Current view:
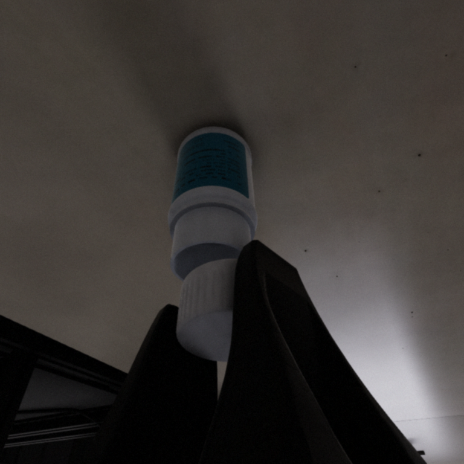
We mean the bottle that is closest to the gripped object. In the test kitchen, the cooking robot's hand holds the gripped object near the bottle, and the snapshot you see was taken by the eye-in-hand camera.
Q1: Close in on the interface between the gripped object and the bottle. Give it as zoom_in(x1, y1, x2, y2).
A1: zoom_in(90, 150, 330, 390)
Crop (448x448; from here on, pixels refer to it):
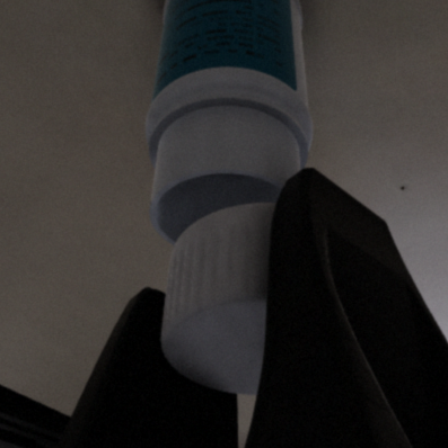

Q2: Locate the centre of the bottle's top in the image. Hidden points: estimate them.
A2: x=227, y=218

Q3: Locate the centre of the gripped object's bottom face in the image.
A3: x=265, y=263

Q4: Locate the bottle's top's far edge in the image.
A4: x=228, y=258

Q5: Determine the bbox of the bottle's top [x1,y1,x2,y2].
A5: [150, 169, 303, 258]

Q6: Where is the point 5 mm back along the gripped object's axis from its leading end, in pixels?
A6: x=266, y=286

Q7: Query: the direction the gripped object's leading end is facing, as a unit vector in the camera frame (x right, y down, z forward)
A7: [-0.01, -0.70, 0.72]

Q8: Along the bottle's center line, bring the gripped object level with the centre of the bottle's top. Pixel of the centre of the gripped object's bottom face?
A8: x=264, y=217

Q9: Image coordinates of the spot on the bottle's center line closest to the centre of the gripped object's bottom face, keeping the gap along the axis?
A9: x=225, y=264

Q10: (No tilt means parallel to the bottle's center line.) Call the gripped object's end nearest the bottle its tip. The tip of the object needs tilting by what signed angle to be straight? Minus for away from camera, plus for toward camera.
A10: +5°

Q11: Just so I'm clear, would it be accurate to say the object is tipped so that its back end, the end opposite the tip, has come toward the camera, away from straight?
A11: Yes

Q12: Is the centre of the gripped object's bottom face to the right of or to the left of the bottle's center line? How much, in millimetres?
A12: 7.6 mm right

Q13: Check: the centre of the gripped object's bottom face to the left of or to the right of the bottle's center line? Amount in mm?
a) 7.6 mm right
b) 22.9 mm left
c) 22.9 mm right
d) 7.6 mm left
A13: a
